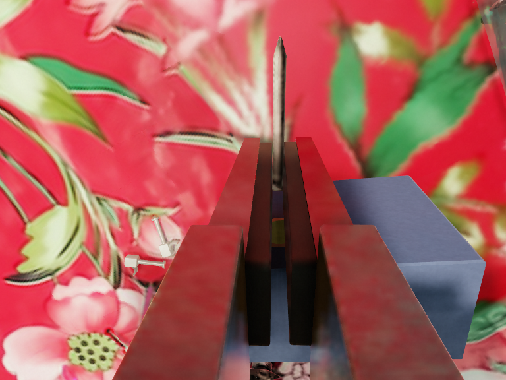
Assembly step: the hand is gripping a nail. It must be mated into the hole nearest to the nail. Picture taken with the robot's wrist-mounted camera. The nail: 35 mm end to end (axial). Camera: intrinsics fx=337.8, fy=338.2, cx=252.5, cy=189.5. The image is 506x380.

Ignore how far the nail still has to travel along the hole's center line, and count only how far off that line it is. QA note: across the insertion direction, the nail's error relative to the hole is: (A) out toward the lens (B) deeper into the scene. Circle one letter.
B
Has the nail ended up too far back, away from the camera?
Yes
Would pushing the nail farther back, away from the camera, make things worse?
Yes
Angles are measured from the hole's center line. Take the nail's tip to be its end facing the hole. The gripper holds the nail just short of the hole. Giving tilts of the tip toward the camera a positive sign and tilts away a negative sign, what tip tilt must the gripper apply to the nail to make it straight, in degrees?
+6°
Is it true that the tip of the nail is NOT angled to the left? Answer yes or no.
no
